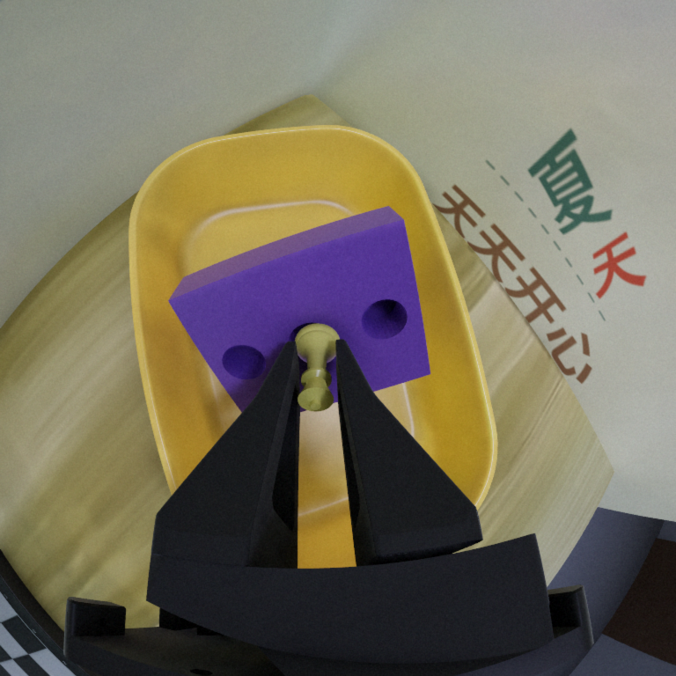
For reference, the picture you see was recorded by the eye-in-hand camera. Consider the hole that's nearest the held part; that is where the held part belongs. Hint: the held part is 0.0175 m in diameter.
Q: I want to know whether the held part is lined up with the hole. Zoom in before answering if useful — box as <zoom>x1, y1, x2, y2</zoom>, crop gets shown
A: <zoom>210, 250, 390, 430</zoom>
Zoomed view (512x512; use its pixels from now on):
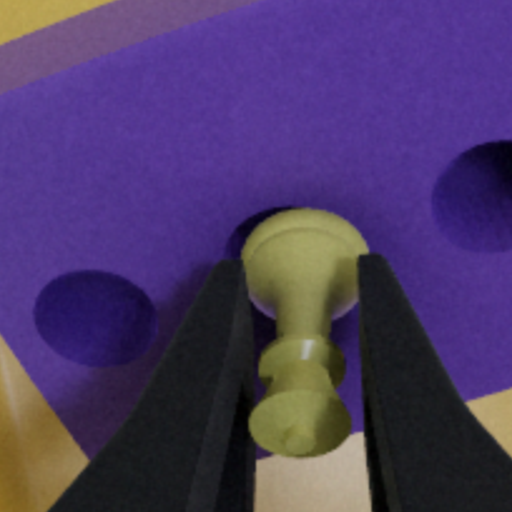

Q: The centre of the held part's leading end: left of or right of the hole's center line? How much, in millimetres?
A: right, 2 mm

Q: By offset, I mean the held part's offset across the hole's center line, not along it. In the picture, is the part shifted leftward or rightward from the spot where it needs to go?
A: It's shifted rightward.

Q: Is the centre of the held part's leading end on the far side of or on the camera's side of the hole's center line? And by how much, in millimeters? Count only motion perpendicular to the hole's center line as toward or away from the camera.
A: camera's side, 2 mm

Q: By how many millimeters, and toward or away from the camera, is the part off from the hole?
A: 2 mm toward the camera.

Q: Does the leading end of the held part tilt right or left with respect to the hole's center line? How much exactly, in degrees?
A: right, 3 degrees

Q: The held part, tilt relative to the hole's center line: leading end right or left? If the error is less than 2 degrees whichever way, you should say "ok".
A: right
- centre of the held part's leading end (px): (305, 259)
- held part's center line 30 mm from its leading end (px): (305, 418)
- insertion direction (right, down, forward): [-0.11, -0.58, 0.81]
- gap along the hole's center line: 2 mm
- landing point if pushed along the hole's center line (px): (304, 250)
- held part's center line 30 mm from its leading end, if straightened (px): (322, 416)
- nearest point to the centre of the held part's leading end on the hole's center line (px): (289, 270)
